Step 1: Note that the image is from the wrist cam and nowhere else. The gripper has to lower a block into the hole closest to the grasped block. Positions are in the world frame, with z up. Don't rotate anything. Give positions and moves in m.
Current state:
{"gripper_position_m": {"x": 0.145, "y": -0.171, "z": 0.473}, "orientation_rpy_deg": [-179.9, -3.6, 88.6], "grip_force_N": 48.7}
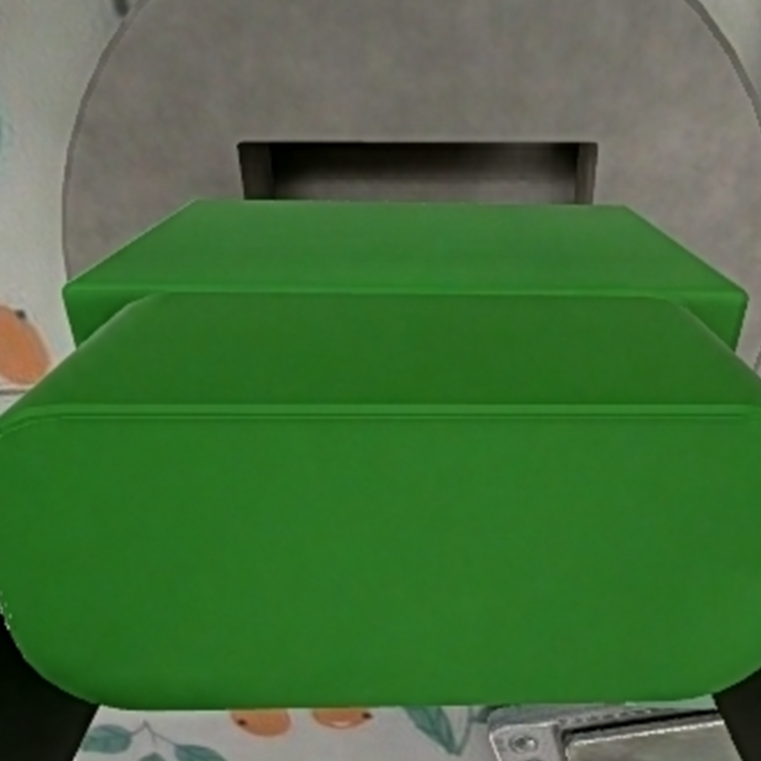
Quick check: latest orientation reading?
[-179.9, -3.6, 88.6]
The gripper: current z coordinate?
0.473
